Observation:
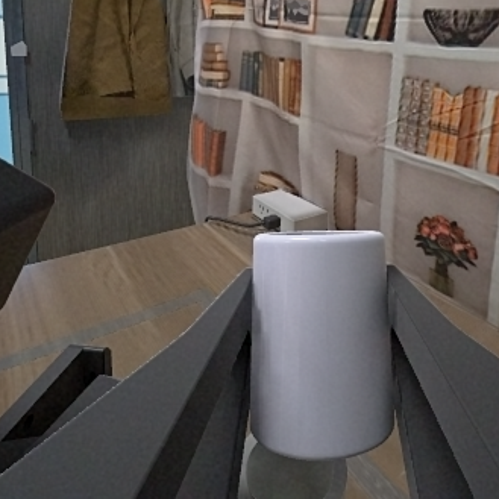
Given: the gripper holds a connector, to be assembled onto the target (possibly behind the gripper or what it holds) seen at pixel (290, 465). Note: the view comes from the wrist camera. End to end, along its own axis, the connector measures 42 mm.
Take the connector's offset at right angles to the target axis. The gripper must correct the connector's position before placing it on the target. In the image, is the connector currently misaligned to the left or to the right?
To the right

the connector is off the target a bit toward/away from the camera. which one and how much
away, 3 mm

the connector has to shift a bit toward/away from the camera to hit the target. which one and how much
toward, 3 mm

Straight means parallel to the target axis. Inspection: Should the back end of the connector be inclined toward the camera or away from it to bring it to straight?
The back end should be inclined 23° toward the camera.

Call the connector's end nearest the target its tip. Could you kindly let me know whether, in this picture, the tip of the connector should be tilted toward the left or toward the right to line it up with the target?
The tip should be tilted toward the left.

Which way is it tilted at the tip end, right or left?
right
